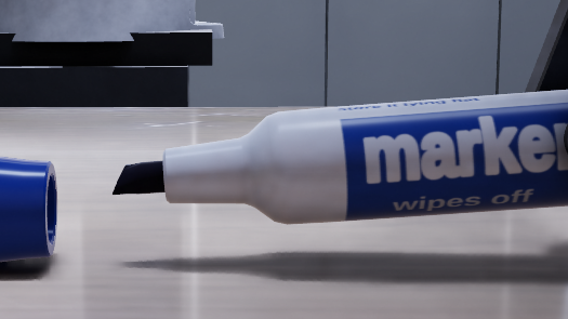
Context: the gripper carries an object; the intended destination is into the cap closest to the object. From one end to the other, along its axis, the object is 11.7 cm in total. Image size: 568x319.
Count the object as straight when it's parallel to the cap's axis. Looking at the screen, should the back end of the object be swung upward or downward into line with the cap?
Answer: downward

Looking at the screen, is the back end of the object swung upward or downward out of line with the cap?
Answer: upward

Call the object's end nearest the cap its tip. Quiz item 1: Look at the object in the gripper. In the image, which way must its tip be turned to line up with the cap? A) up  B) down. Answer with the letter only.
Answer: A

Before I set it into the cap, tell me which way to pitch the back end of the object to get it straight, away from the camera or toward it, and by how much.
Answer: Away from the camera by 2°

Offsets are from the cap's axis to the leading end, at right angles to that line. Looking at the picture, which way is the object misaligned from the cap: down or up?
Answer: Up

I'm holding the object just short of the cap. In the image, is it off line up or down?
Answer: up

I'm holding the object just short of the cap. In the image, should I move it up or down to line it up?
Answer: down
